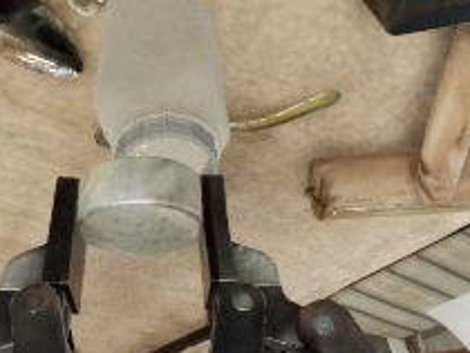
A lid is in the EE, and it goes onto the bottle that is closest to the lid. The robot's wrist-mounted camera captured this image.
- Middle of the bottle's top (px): [166, 172]
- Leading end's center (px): [140, 189]
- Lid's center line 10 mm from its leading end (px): [140, 216]
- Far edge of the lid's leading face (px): [142, 218]
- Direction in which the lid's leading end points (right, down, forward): [-0.02, -0.88, 0.47]
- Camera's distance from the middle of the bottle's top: 15.3 cm
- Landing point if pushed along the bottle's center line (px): [141, 172]
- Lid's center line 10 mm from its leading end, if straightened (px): [140, 213]

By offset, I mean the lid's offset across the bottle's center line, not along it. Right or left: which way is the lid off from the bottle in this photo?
It's off to the left.

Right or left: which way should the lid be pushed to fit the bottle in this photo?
It should be pushed to the right.

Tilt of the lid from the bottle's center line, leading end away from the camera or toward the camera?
Toward

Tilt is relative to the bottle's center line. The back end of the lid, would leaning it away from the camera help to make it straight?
No
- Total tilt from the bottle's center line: 10°
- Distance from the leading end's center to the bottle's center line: 8.6 mm
